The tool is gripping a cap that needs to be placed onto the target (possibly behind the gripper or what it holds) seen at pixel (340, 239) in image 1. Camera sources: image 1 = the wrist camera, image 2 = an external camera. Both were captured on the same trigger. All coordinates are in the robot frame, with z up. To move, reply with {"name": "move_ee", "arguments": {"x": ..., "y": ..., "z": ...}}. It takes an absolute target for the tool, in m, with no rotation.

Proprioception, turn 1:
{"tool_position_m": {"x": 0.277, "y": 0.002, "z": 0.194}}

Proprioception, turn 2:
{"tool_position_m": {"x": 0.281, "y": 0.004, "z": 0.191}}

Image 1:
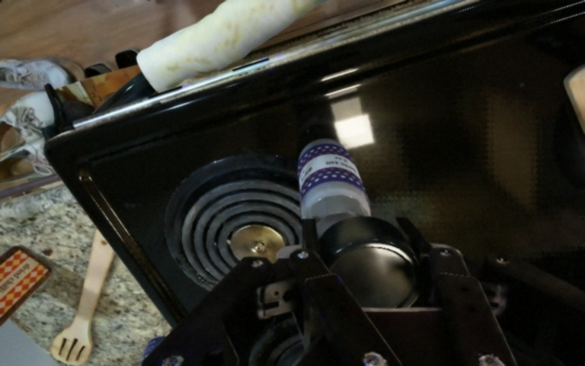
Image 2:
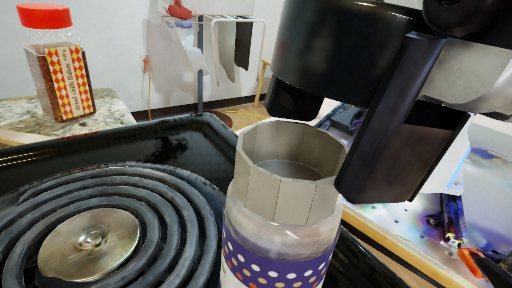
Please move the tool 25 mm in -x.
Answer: {"name": "move_ee", "arguments": {"x": 0.256, "y": 0.004, "z": 0.191}}
